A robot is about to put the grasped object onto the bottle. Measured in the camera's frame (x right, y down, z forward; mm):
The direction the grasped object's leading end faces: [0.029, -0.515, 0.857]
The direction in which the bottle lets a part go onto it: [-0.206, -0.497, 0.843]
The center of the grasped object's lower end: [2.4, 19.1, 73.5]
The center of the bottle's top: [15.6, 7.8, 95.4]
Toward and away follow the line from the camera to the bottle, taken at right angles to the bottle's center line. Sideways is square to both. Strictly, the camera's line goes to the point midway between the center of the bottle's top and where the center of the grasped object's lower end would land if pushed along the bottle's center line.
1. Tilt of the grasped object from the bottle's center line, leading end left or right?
right

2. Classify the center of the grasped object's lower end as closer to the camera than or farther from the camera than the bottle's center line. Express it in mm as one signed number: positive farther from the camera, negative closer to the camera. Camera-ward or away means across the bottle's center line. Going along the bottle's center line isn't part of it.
-8.2

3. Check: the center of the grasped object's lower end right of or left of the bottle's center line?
left
